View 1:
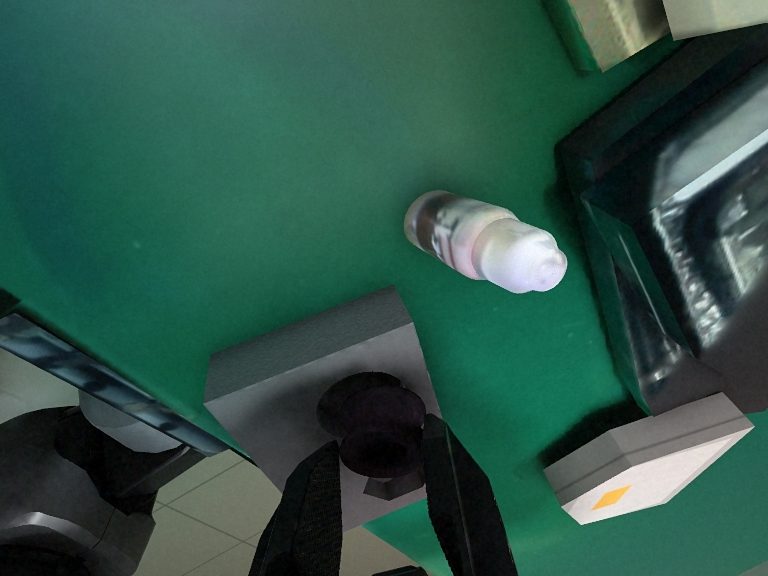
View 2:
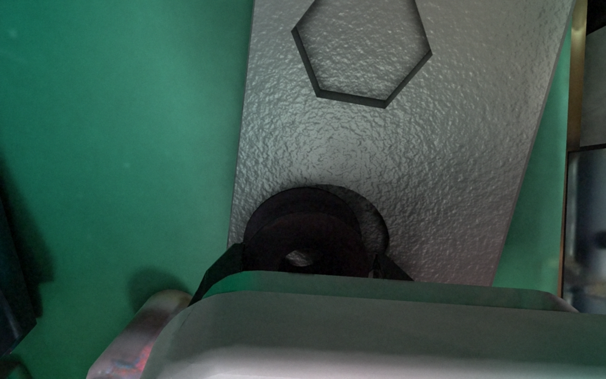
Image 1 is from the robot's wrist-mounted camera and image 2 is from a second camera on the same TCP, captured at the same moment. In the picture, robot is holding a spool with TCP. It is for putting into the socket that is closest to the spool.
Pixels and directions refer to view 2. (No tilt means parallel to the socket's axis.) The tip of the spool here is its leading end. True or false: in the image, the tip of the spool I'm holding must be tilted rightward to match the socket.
True
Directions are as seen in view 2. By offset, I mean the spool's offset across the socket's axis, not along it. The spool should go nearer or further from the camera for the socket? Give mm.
Further, 1.4 mm.
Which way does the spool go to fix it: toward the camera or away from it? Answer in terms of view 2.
Away from the camera, 1.4 mm.
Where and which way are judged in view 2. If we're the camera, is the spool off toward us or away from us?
toward us
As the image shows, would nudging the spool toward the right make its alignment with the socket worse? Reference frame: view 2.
No
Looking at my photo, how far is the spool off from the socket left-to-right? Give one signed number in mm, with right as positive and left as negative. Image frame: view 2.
-6.5 mm
